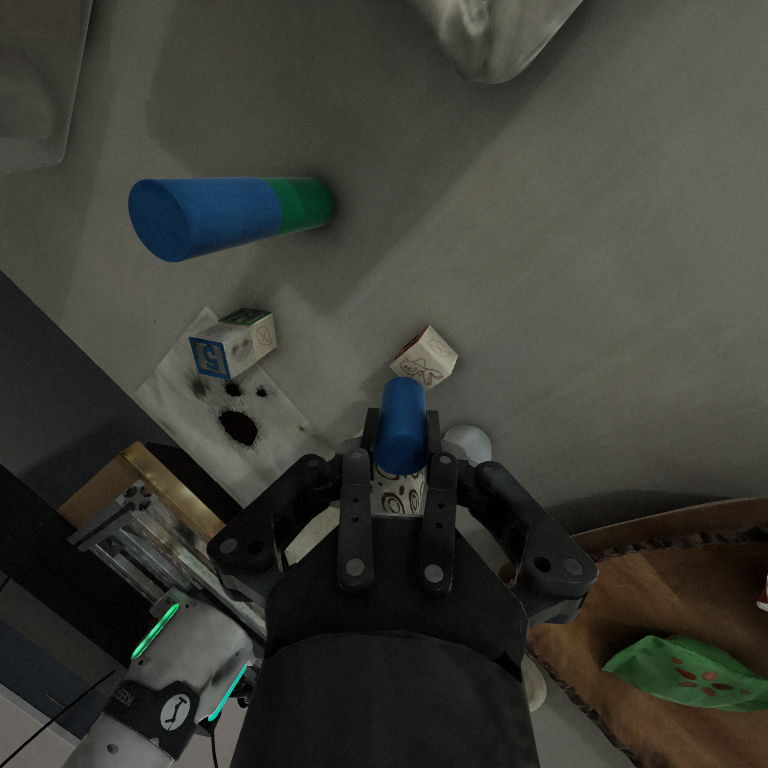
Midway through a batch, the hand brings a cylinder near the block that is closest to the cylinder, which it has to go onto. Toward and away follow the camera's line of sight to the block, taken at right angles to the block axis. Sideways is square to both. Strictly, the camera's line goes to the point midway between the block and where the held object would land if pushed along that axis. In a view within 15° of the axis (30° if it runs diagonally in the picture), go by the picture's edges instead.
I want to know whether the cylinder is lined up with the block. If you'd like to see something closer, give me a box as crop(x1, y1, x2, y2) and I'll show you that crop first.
crop(270, 350, 470, 550)
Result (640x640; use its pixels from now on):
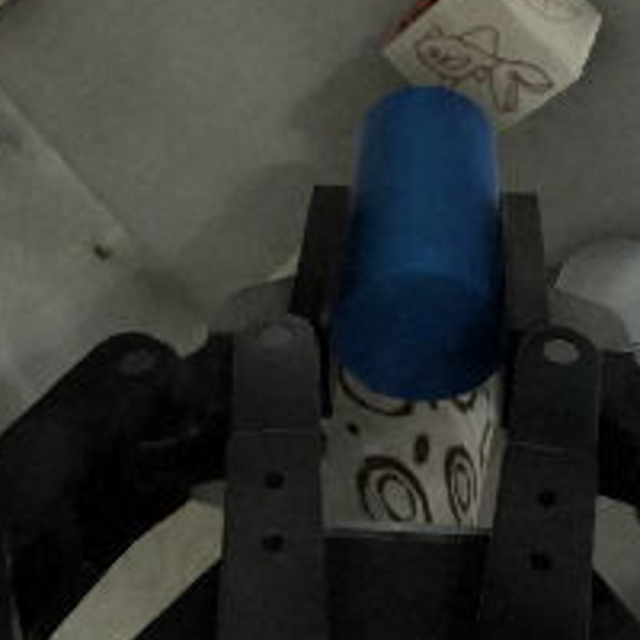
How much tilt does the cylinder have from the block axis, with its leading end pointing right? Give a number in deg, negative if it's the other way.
-14
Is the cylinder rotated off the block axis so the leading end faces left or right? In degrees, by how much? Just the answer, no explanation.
14° left
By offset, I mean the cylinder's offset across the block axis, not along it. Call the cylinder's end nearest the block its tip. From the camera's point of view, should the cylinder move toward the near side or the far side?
Toward the near side.
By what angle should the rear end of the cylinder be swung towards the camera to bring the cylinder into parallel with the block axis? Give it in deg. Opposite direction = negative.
-7
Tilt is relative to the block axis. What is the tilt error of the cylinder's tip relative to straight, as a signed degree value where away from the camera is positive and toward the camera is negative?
+7°
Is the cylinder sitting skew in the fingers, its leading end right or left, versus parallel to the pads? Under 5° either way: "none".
none
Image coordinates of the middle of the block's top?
[475, 65]
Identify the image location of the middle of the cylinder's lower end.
[425, 144]
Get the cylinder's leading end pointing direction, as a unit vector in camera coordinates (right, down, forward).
[0.06, -0.51, 0.86]
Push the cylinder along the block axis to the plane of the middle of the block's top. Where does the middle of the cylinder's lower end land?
[435, 127]
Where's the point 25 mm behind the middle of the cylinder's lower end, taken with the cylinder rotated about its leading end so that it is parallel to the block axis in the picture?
[387, 211]
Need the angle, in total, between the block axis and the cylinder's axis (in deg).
16
